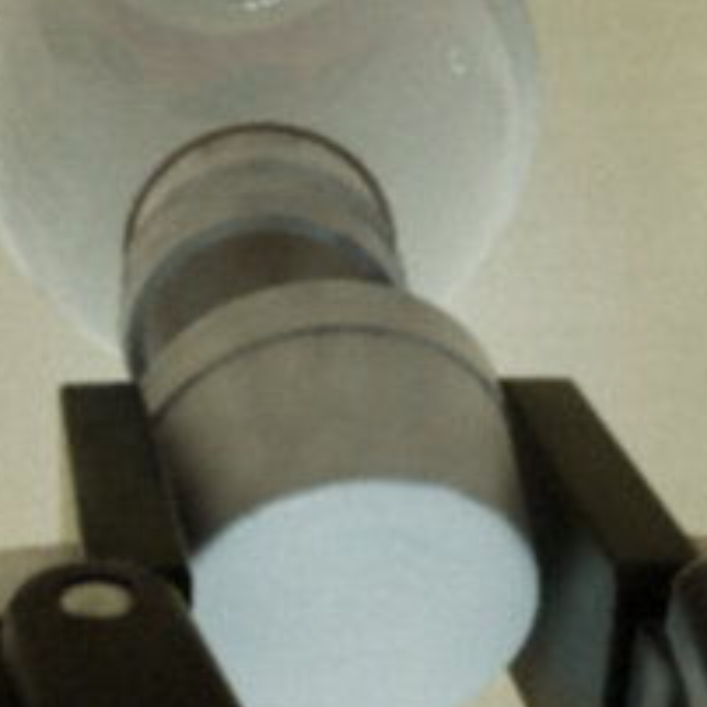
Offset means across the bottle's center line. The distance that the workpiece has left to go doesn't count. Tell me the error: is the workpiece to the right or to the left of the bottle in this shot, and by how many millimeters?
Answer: To the right, 3.1 millimeters
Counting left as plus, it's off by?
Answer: -3.1 mm
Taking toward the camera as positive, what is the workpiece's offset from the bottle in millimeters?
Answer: -5.1 mm
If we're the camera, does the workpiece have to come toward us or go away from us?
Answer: toward us
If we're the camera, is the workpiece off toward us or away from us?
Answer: away from us
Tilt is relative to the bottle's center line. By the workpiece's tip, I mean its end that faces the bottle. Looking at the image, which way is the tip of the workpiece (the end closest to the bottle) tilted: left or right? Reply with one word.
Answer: left
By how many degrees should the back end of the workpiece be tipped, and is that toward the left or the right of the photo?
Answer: 4°, toward the left.
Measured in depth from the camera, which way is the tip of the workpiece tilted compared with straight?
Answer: Toward the camera
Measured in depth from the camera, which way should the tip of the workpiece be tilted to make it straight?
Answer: Away from the camera
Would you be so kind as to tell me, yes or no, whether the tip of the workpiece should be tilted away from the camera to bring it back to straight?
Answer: Yes
